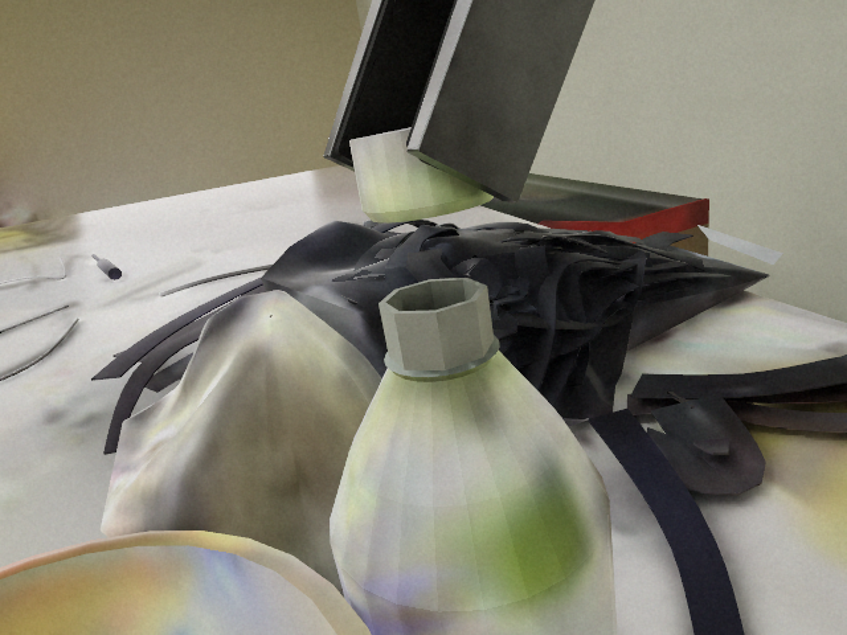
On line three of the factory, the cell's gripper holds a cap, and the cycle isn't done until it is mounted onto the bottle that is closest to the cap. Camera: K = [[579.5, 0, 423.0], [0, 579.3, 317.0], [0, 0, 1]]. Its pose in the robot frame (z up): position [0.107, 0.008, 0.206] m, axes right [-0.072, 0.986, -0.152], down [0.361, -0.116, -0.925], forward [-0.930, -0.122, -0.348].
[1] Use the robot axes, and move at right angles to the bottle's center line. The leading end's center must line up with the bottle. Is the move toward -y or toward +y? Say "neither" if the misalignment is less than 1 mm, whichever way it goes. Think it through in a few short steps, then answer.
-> Move to the right ≈ -2.6 mm, along [-0.10, 1.00, 0.00]
Move away from the viewer ≈ -3.6 mm, along [-1.00, -0.10, 0.00]
y: -2.6 × 1.0 + -3.6 × -0.1 = -2.2 mm
So: -y

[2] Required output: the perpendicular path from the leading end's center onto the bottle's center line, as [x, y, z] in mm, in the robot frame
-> [3.8, -2.3, 0.0]

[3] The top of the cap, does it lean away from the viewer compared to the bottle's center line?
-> Yes

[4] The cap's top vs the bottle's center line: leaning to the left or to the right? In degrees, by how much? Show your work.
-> Leading end at (432, 207)
10 mm back along its center line: (423, 159)
If it were straight, that would be at (424, 158)
The difference has a component of 1.6 px to the left
At about 4.9 px/mm, that's 1.6 / 4.9 = 0.3 mm
Its top leans asin(0.3 / 10) = 2° that way, so its leading end points to the right
So: Left, 2°

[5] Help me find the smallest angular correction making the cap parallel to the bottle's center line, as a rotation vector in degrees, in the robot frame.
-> [-2, 2, 0]

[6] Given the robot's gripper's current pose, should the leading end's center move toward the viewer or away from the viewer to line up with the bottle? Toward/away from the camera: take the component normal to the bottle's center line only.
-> Toward

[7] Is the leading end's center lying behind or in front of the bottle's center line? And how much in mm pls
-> Behind, 3.6 mm

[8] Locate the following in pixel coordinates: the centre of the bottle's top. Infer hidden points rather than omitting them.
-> (432, 294)

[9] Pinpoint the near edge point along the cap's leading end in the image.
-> (434, 217)

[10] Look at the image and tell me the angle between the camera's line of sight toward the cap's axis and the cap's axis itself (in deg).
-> 82°

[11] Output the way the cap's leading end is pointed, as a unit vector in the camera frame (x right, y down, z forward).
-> [0.18, 0.93, 0.32]

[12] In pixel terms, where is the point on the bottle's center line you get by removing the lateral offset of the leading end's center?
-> (419, 212)

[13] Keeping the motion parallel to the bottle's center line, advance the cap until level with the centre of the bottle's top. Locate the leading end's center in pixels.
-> (443, 287)

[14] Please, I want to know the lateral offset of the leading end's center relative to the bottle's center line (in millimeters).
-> 4.5 mm
